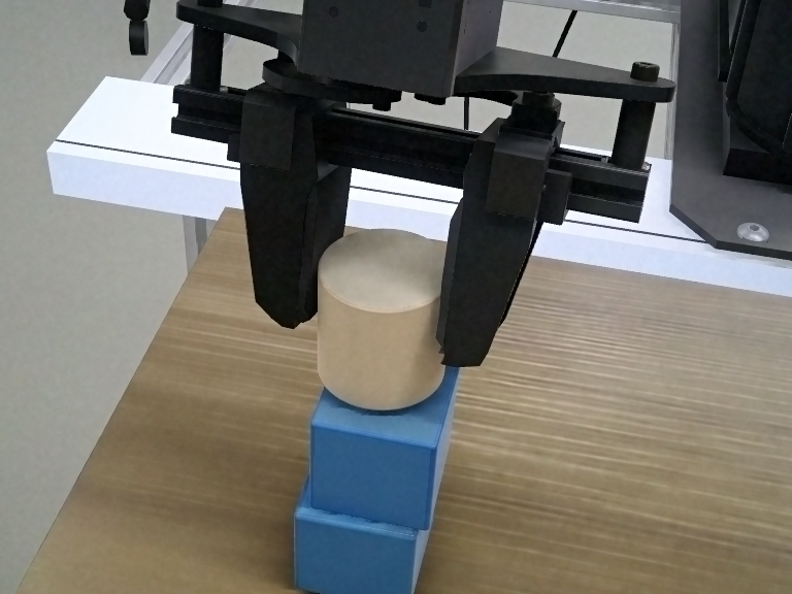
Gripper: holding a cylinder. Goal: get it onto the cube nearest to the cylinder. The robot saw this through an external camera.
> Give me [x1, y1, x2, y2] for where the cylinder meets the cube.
[250, 230, 540, 520]
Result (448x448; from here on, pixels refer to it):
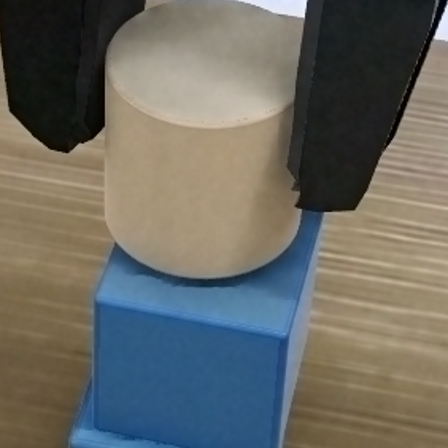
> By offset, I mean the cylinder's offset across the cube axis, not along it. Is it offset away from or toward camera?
Away
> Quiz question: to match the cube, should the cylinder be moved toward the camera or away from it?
Toward it
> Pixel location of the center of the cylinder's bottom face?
(203, 211)
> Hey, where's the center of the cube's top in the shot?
(212, 250)
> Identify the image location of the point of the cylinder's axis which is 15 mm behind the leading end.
(205, 134)
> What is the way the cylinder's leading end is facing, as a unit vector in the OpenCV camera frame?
[-0.03, 0.77, 0.64]
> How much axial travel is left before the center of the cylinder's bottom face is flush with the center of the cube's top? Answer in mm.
1.2 mm
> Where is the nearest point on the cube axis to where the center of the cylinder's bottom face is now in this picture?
(212, 245)
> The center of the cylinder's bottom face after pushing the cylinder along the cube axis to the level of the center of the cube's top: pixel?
(202, 216)
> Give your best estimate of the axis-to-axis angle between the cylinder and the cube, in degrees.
1
